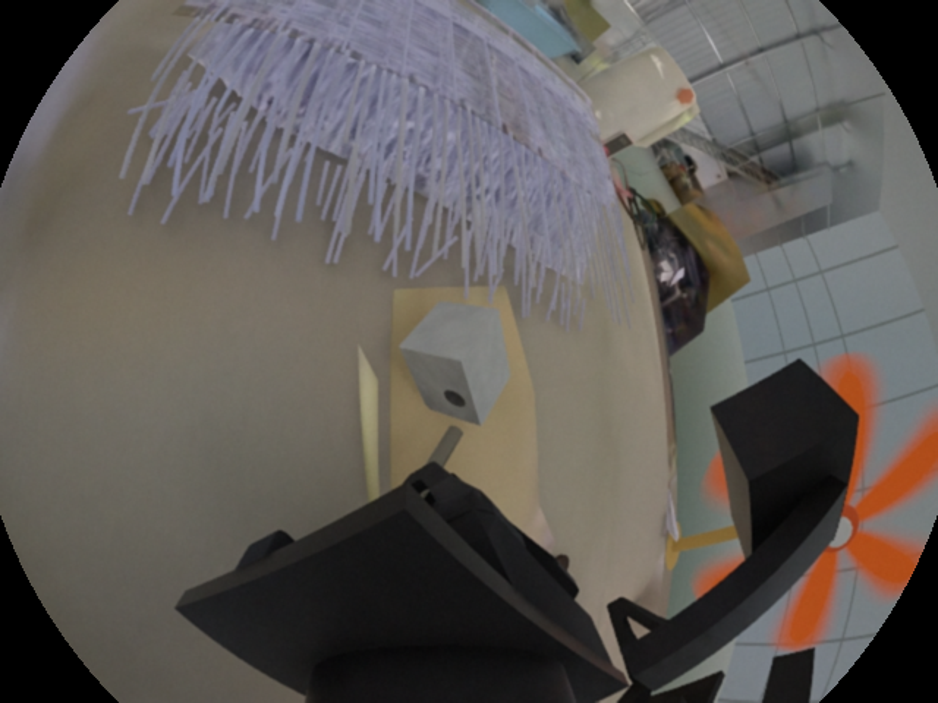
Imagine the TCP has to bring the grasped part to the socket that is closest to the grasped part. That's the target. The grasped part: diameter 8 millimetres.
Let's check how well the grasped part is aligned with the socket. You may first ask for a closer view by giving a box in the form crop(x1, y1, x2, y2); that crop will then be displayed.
crop(370, 340, 520, 490)
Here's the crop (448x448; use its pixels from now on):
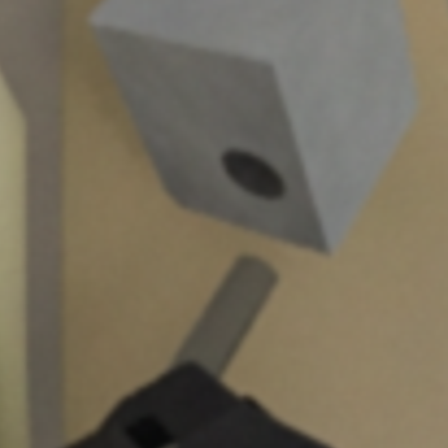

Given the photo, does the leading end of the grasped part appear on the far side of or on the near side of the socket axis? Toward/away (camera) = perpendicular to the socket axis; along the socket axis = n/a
far side

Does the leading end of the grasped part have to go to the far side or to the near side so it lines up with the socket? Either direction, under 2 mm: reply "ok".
near side

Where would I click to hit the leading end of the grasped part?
(257, 269)

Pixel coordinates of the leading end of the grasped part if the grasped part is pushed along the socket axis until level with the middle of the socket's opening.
(290, 218)

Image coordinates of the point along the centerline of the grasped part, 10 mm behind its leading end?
(230, 314)

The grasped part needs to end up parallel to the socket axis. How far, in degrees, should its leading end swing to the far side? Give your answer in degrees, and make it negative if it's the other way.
-5

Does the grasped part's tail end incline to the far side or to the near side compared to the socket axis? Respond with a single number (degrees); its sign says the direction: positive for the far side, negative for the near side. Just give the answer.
-5

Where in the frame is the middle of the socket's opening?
(253, 174)

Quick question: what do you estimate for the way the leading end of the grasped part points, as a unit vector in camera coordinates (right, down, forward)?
[0.43, -0.61, 0.66]

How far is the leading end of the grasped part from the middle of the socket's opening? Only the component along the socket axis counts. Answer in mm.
12 mm

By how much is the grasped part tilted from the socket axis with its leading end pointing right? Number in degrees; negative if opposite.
-1

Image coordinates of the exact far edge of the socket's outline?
(245, 187)
